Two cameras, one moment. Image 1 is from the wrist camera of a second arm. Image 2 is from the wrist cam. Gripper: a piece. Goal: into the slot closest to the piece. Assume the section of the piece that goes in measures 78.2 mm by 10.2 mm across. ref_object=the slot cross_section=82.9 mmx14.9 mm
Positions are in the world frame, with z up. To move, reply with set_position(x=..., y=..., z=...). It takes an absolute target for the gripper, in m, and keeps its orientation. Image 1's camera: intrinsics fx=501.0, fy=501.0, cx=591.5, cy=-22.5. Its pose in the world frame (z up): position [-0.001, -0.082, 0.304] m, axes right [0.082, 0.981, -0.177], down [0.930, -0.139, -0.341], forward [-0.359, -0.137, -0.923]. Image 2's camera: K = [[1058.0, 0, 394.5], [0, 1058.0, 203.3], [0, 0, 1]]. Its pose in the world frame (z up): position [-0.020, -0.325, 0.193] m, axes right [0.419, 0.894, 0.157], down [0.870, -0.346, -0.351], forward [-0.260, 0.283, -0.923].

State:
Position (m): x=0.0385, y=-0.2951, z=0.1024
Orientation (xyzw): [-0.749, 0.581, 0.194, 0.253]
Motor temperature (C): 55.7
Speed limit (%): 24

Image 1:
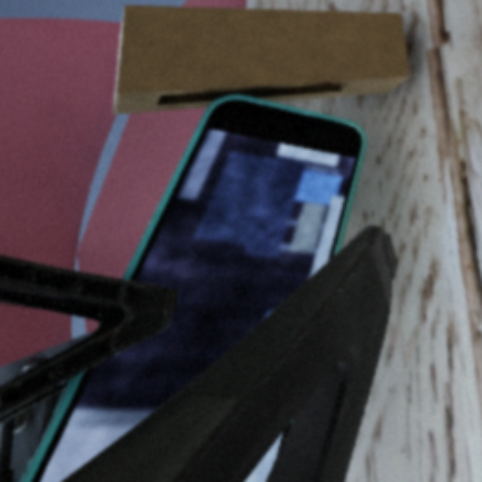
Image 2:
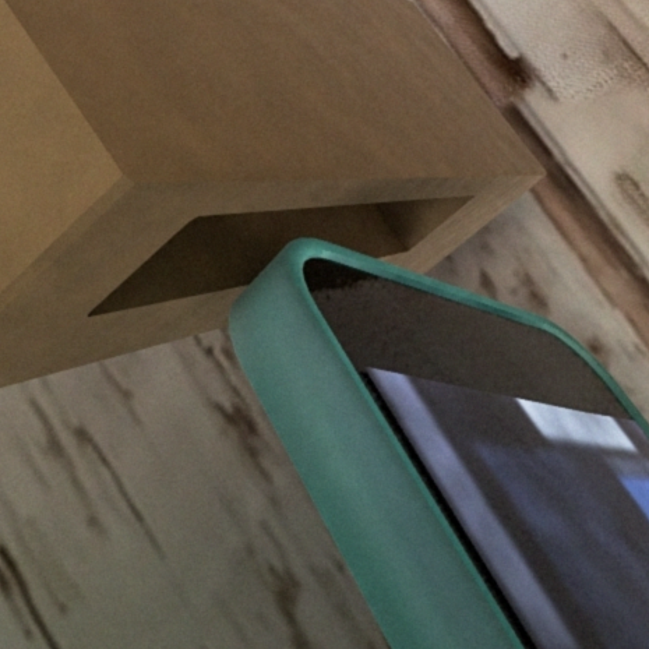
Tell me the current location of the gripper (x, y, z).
x=0.0385, y=-0.2951, z=0.1024
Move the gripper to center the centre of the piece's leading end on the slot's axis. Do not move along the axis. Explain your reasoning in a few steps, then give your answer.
Now at x=0.0385, y=-0.2951, z=0.1024
Move by x=0.0016, y=-0.0082, z=0.0141
x: 0.0385 + 0.0016 = 0.0401
y: -0.2951 - 0.0082 = -0.3033
z: 0.1024 + 0.0141 = 0.1165
=> set_position(x=0.0401, y=-0.3033, z=0.1165)
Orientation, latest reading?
[-0.749, 0.581, 0.194, 0.253]
